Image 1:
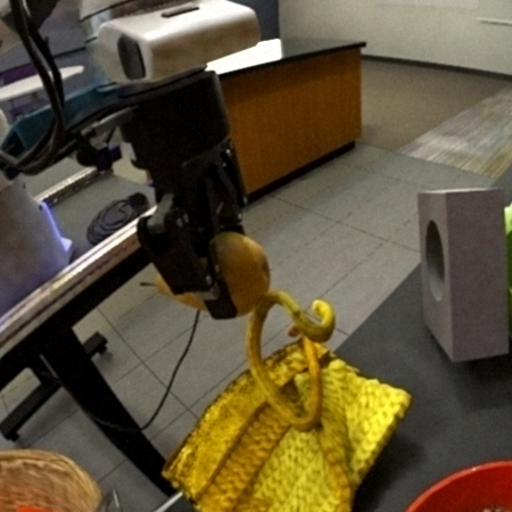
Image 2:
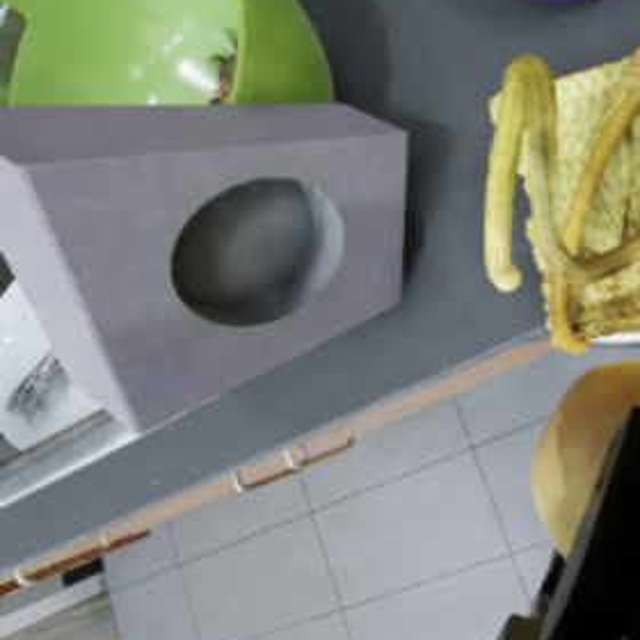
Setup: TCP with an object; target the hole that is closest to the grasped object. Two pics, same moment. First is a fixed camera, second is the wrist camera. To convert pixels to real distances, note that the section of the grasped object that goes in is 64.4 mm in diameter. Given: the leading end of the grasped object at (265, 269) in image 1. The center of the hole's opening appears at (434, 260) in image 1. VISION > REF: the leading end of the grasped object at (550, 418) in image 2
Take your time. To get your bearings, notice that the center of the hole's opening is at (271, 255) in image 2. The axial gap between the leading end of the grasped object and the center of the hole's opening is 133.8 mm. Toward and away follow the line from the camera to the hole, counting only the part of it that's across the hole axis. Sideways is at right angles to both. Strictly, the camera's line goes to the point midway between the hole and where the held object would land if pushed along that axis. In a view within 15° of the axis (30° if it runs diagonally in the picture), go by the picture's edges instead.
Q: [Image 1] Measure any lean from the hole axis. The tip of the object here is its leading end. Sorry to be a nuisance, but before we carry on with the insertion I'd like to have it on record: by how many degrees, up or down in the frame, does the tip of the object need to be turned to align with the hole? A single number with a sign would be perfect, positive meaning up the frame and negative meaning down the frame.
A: -6°

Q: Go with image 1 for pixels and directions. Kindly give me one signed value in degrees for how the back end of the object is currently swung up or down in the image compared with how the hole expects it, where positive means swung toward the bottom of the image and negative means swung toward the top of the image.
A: +6°

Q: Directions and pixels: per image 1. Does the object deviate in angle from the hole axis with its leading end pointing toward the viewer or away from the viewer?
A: Toward

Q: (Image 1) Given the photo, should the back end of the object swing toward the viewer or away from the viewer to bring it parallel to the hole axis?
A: Toward

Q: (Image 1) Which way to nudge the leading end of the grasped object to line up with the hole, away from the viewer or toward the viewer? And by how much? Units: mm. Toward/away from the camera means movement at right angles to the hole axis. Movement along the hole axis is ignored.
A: Away, 3 mm

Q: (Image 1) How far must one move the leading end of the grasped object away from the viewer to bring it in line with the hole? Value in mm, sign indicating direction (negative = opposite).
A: +3

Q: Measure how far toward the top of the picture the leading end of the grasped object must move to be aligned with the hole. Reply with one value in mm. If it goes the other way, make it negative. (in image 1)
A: -2
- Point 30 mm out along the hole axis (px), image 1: (397, 263)
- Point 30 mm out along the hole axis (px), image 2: (325, 286)
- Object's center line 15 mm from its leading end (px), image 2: (591, 441)
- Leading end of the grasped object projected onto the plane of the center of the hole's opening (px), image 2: (265, 251)
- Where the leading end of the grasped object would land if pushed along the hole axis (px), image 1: (434, 258)
